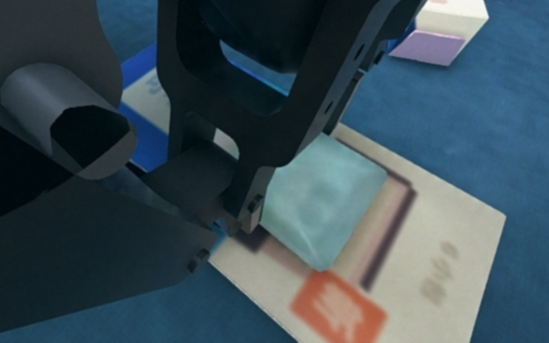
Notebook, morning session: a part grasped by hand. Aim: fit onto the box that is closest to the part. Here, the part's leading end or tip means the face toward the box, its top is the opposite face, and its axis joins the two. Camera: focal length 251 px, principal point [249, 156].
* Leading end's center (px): [278, 162]
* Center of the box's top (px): [251, 157]
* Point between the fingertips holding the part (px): [278, 160]
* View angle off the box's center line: 29 degrees
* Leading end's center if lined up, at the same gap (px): [251, 153]
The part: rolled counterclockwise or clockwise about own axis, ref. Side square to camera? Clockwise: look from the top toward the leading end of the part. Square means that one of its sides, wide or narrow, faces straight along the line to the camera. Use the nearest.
Clockwise
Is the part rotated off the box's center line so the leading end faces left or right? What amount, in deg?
0 degrees
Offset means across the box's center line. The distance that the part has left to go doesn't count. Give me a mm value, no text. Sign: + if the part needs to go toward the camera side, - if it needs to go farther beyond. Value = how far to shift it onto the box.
-3.0
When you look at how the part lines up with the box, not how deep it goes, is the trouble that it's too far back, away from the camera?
No
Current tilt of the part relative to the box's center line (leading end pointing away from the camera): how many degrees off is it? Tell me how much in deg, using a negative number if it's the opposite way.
0
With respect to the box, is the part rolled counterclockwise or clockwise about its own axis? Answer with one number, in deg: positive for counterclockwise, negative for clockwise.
-1
